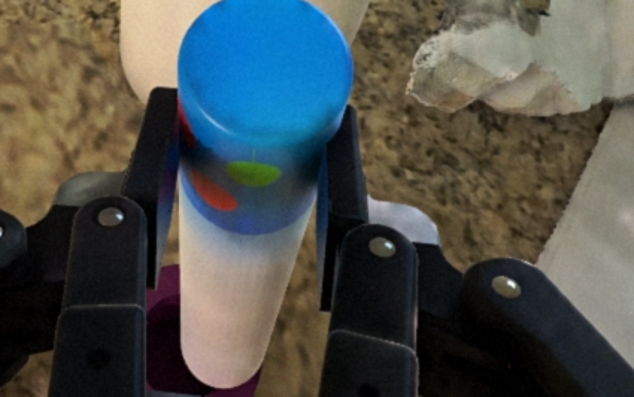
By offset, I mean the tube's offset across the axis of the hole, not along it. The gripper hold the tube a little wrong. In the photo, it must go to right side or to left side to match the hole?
Left side
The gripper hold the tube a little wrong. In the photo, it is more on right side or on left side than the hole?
Right side
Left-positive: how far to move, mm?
14.8 mm
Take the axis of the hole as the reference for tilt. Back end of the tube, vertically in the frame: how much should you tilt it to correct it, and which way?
2°, up
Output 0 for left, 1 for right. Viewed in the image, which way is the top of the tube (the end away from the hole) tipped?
0
